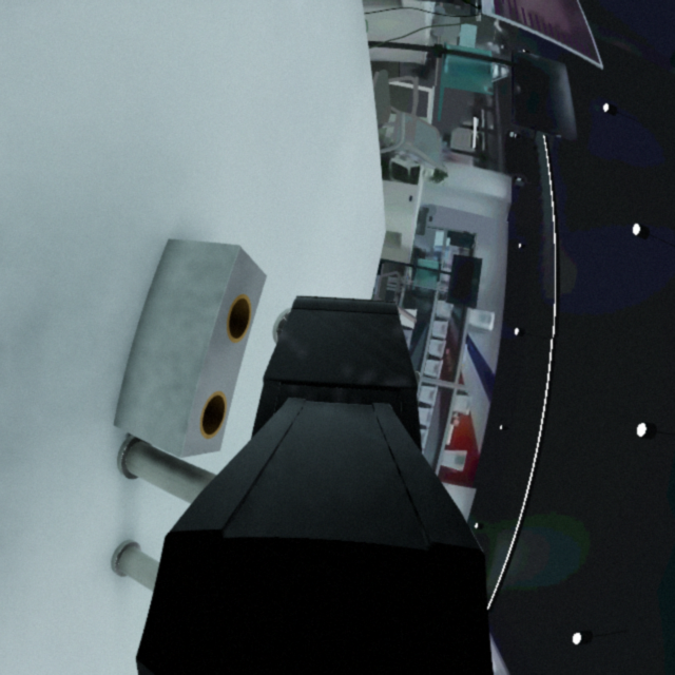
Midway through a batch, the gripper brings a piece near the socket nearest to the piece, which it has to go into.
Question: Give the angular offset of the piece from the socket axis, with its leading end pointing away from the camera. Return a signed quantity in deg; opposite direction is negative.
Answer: 26
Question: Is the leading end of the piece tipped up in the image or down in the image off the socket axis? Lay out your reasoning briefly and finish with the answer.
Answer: Leading end at (289,327)
10 mm back along its center line: (303,335)
If it were straight, that would be at (310,331)
The difference has a component of 4.4 px down in the image
At about 2.3 px/mm, that's 4.4 / 2.3 = 1.9 mm
Its back end leans asin(1.9 / 10) = 11° that way, so its leading end points up in the image
=> up
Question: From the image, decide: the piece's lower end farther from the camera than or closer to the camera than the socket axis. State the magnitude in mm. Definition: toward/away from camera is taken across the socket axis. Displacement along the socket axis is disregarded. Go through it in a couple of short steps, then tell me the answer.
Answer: Leading end at (289,327), socket at (239,318)
Gap along the axis ≈ 30.2 mm
Pushed straight in, it lands at (231,315)
Its miss has a component of 8.5 px closer to the camera
Scale that way ≈ 0.97 px/mm
Offset = 8.5 / 0.97 = 8.8 mm
=> 8.8 mm closer
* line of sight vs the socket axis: 62°
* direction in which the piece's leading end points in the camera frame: [-0.73, -0.35, 0.59]
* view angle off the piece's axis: 46°
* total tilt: 28°
